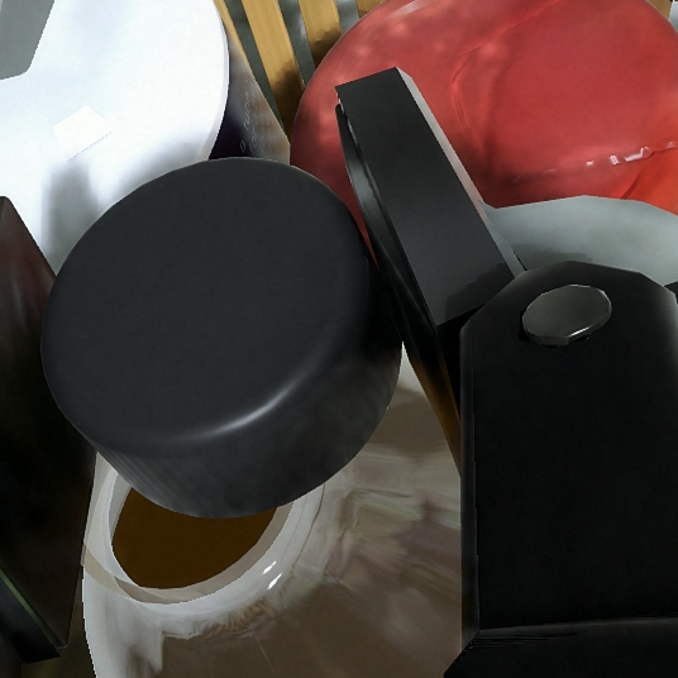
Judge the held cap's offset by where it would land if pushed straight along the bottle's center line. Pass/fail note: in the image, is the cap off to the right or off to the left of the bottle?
Off to the right
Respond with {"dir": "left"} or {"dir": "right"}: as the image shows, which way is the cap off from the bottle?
{"dir": "right"}
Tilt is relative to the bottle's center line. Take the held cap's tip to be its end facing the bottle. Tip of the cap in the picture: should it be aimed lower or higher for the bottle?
higher
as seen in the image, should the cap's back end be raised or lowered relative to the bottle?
it should be lowered.
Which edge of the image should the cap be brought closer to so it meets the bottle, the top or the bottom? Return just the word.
bottom
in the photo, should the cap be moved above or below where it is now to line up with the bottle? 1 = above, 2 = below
2
